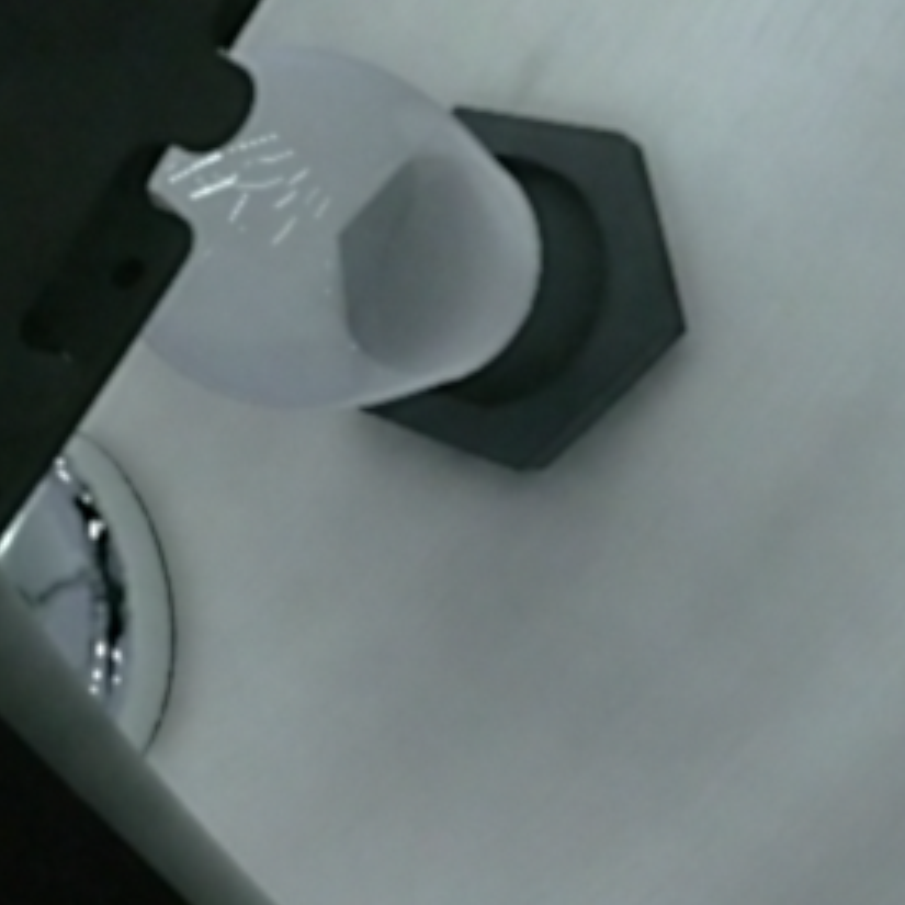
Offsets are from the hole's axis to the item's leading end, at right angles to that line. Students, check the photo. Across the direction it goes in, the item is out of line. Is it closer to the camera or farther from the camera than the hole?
Farther
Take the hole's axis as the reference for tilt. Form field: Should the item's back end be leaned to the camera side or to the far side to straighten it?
The back end should be leaned 4° to the far side.
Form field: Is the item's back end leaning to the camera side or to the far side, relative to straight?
The back end leans 4° to the camera side.
